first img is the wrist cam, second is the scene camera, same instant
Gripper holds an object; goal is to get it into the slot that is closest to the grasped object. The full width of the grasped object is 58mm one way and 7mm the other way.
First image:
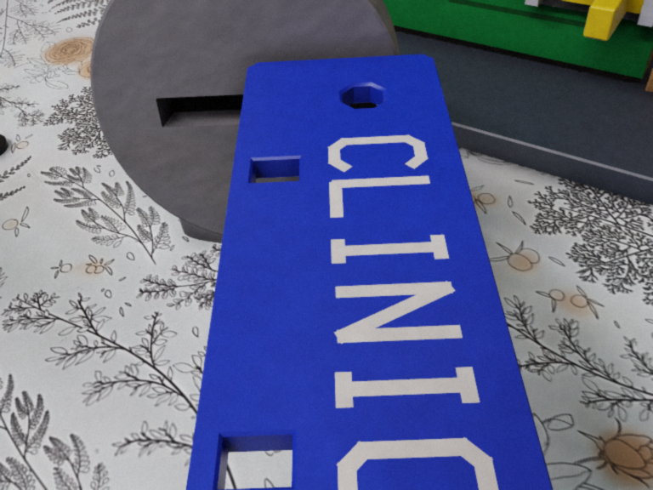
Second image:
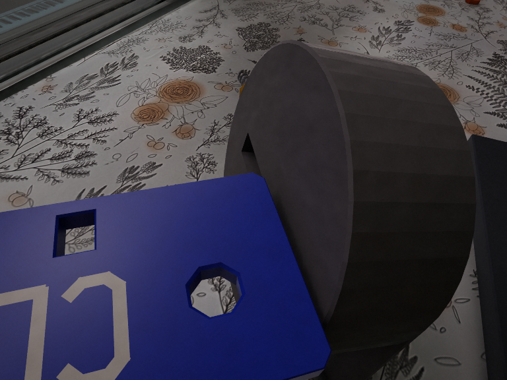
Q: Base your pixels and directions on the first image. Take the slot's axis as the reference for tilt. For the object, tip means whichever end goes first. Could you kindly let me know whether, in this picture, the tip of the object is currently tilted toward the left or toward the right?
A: The tip is tilted toward the left.
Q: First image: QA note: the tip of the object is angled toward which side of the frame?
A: Left
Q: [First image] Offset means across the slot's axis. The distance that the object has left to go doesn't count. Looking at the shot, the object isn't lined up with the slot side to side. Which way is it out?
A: Right
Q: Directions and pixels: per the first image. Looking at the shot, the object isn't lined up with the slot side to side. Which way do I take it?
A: Left
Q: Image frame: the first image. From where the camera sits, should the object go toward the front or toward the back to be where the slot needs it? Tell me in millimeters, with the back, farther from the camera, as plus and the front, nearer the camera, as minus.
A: +25.2 mm
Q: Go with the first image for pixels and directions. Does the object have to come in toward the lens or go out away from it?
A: out
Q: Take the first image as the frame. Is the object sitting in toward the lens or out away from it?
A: in
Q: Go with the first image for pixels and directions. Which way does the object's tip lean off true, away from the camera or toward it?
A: Toward
